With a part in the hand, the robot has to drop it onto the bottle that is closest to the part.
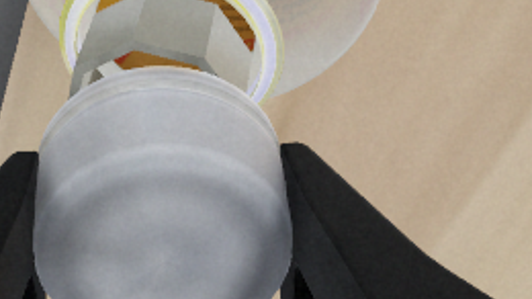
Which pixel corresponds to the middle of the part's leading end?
(159, 170)
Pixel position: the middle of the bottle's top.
(152, 116)
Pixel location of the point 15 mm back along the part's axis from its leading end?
(163, 254)
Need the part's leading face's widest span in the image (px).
245 px
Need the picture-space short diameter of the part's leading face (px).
196 px
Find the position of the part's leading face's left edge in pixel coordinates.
(37, 152)
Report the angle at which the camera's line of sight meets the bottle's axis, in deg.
41 degrees
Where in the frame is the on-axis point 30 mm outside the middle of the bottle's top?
(104, 295)
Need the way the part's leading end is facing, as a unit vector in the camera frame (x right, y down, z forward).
[-0.03, -0.53, 0.85]
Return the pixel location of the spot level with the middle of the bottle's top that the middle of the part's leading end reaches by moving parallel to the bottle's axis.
(171, 121)
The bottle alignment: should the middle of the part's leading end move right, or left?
Left
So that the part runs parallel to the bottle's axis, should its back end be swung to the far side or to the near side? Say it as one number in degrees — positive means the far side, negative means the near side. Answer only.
8
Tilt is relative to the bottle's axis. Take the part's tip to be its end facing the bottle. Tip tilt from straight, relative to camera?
8° away from the camera.
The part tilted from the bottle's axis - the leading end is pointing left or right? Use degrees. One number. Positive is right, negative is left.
-10
